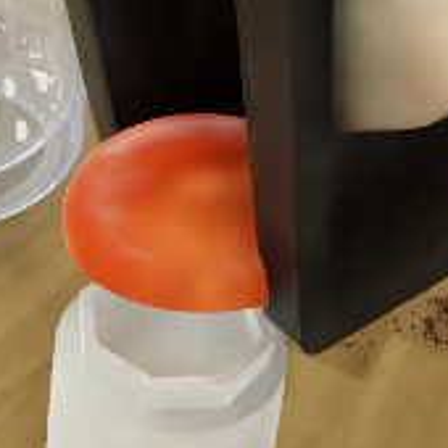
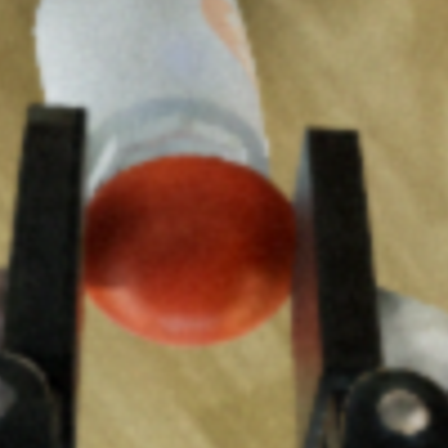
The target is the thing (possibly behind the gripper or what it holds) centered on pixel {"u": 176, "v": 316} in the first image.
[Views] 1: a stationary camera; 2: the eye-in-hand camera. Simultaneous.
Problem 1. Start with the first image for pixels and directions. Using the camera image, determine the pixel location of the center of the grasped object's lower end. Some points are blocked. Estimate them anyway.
(202, 232)

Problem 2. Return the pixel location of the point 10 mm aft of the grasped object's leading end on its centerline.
(204, 144)

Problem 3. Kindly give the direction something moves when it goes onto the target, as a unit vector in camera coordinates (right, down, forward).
[-0.11, 0.64, 0.76]

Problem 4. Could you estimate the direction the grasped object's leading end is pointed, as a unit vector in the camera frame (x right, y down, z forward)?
[-0.01, 0.71, 0.71]

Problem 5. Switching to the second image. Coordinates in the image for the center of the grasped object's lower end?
(190, 242)

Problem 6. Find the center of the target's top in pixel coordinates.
(175, 201)

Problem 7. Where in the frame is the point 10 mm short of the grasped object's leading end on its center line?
(191, 293)

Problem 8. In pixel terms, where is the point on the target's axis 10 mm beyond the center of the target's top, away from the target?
(185, 244)

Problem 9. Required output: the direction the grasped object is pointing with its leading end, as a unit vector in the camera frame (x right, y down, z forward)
[-0.13, -0.66, 0.74]

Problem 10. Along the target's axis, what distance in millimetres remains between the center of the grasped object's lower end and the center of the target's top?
12 mm

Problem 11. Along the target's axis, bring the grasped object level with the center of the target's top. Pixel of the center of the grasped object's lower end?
(179, 190)

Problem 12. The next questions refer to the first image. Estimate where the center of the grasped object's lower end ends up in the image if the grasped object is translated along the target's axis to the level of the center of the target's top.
(190, 314)

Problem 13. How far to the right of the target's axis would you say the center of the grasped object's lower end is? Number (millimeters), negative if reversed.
+2

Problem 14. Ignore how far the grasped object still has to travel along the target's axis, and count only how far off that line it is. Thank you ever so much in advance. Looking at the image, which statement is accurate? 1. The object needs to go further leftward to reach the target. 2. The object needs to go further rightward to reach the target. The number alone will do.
1

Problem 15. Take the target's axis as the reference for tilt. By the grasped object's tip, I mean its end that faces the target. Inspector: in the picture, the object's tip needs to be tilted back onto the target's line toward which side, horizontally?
Left

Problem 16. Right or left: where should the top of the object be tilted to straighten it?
right

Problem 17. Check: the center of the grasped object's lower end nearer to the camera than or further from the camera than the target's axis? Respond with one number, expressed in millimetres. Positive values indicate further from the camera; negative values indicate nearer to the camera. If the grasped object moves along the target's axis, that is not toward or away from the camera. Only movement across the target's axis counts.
+1

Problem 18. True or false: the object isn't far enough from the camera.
False

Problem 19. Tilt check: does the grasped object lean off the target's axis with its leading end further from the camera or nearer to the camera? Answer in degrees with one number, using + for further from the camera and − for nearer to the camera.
-4.4

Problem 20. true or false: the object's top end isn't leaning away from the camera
false

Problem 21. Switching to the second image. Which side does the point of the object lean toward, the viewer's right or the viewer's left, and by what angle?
The viewer's right, 7.2°
